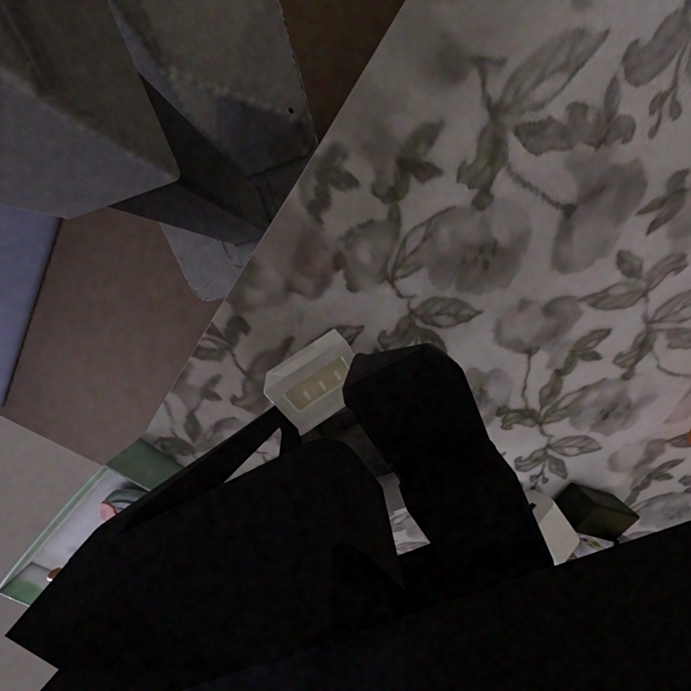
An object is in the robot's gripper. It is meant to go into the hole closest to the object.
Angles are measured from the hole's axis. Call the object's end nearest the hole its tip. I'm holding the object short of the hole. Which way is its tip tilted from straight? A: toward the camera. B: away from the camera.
B

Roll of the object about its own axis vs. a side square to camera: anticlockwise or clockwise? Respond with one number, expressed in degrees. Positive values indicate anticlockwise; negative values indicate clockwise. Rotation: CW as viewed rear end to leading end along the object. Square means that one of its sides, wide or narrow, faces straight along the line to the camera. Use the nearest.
-9

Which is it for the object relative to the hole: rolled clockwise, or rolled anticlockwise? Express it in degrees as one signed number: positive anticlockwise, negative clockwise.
14

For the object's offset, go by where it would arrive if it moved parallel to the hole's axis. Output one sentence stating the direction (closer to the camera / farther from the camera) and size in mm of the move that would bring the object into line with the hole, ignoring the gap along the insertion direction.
Move it 6 mm closer to the camera.

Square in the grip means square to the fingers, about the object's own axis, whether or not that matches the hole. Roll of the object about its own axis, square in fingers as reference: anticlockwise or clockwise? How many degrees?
Anticlockwise, 12°

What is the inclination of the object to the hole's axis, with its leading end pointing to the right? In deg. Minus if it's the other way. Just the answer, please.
6

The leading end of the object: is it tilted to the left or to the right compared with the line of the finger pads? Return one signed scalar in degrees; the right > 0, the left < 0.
-1

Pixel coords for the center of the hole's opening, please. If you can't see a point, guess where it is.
(348, 424)

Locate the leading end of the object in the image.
(333, 399)

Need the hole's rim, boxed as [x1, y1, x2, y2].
[305, 395, 394, 459]

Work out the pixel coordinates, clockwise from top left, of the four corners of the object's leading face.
(297, 410), (359, 368), (374, 386), (300, 436)

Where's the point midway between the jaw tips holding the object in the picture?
(326, 385)

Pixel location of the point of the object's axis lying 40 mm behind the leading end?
(294, 348)

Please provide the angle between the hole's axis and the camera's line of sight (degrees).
55°

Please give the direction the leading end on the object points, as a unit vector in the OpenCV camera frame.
[0.48, 0.77, 0.42]

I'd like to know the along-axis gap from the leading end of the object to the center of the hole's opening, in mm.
16 mm

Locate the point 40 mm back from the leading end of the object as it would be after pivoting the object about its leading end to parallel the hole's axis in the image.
(300, 342)

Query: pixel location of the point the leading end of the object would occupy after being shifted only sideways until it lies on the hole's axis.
(336, 403)

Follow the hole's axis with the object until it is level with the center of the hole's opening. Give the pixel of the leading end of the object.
(345, 419)
